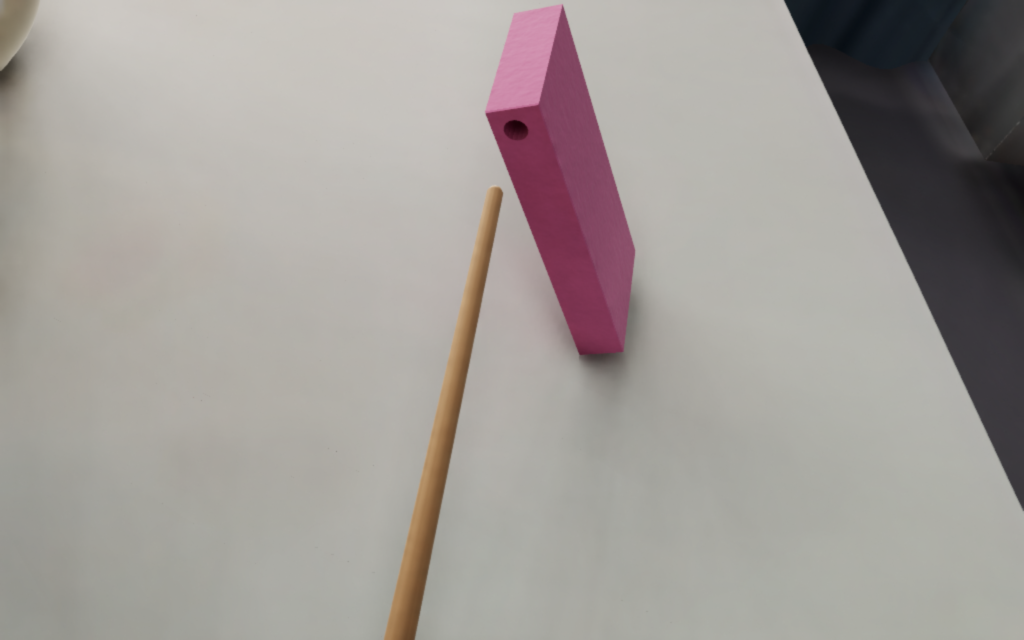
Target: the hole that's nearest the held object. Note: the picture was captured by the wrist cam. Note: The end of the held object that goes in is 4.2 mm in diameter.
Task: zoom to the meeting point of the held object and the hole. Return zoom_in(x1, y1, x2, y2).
zoom_in(400, 70, 600, 270)
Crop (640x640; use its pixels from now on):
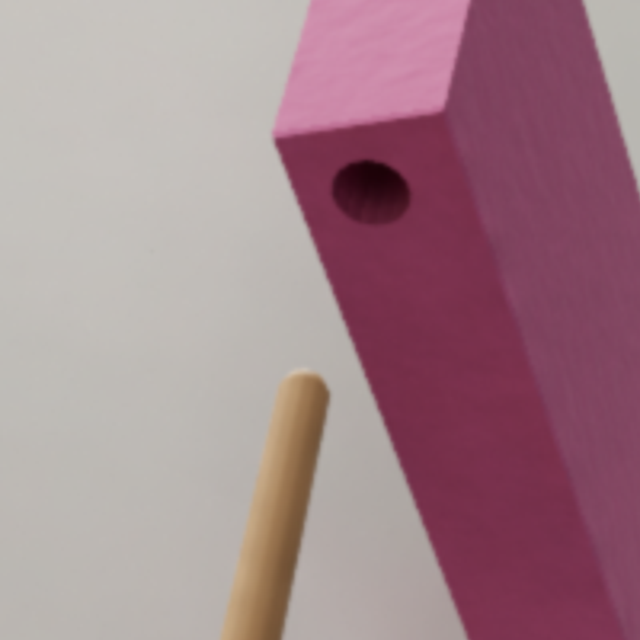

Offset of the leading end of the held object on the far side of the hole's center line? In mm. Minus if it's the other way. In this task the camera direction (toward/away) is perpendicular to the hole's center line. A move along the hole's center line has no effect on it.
+4

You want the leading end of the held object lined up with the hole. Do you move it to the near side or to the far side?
Near side

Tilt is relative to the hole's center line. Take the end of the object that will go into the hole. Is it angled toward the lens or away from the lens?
Toward the lens

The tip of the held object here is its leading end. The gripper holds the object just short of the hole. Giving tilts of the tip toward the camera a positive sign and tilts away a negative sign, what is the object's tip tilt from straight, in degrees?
+12°

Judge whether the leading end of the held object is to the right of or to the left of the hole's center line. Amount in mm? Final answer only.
1 mm left

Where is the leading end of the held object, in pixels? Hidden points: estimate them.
[307, 376]

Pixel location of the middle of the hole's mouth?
[371, 193]

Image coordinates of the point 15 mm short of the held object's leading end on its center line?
[270, 549]

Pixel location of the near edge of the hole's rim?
[379, 162]

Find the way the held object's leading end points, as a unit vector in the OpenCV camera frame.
[0.16, -0.87, 0.47]

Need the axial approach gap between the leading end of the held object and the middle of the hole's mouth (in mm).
17

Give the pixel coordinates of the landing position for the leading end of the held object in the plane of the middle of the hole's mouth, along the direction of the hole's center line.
[346, 227]

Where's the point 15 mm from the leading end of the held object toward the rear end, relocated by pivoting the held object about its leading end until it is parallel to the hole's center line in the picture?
[269, 520]
